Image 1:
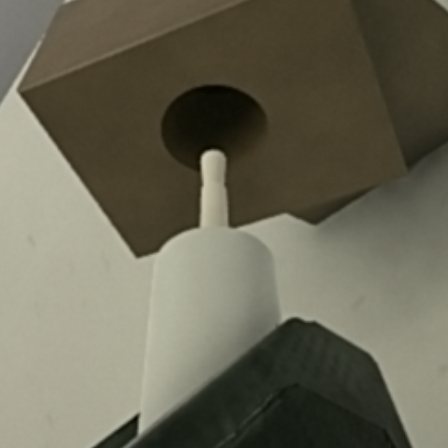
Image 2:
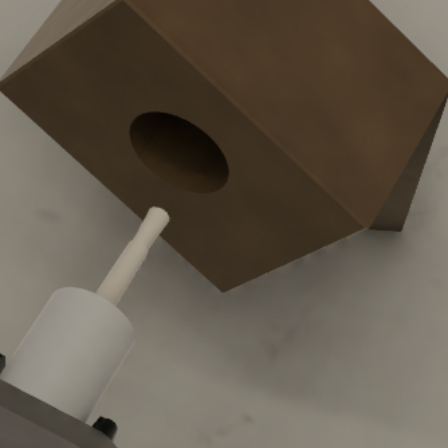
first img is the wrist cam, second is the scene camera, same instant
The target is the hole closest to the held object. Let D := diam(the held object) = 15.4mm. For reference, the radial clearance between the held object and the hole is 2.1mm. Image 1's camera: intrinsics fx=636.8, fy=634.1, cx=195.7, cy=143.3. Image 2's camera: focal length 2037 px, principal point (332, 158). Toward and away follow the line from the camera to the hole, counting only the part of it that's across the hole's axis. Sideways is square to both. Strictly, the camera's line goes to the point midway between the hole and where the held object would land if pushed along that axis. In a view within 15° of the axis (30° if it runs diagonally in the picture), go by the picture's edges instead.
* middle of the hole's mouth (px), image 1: (214, 131)
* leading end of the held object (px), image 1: (213, 156)
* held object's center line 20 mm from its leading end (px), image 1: (214, 244)
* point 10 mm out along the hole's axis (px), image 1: (214, 164)
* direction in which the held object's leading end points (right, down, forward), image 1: [0.01, -0.57, 0.82]
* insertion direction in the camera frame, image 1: [0.03, -0.58, 0.81]
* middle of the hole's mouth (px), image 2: (178, 153)
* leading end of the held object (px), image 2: (162, 210)
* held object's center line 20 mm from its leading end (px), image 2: (107, 297)
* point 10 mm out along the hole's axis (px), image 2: (152, 192)
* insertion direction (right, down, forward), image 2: [0.42, -0.69, 0.59]
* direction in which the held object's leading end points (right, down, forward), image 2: [0.40, -0.70, 0.59]
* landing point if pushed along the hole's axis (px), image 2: (200, 152)
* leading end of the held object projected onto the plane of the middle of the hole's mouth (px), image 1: (214, 107)

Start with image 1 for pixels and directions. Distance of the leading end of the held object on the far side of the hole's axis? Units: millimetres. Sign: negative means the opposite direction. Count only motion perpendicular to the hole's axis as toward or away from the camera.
-5.0

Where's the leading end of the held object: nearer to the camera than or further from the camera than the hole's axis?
nearer

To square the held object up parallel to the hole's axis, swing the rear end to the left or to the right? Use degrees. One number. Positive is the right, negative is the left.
-1

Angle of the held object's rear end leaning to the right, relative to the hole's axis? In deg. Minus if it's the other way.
+1
